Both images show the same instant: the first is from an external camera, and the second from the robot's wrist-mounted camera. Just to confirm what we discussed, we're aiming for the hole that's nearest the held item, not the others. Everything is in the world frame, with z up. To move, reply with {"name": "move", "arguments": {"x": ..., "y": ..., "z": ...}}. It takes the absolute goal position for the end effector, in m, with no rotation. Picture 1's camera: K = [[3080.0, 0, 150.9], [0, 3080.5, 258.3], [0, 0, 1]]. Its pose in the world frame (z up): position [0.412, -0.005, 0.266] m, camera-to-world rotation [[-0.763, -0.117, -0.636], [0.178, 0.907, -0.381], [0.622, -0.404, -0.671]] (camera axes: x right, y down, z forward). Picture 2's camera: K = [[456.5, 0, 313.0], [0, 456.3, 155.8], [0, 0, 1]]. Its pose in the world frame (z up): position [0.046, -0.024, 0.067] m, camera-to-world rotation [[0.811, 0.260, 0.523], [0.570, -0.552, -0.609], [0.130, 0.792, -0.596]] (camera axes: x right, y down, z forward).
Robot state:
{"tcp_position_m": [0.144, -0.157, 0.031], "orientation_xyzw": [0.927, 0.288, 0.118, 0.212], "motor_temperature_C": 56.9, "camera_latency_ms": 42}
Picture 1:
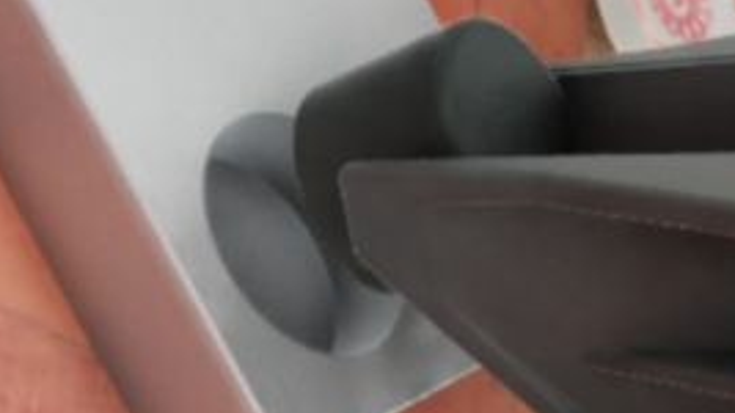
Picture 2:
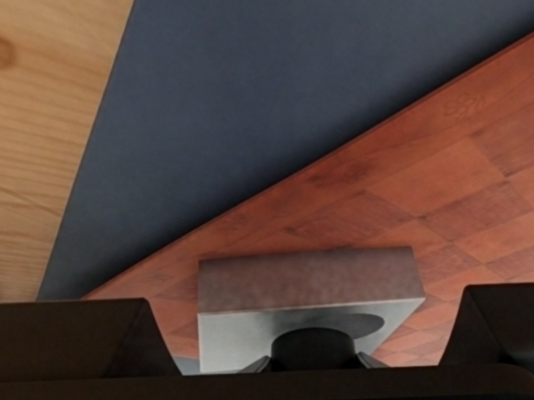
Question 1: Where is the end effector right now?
[0.144, -0.157, 0.031]
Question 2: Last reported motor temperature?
56.9 C
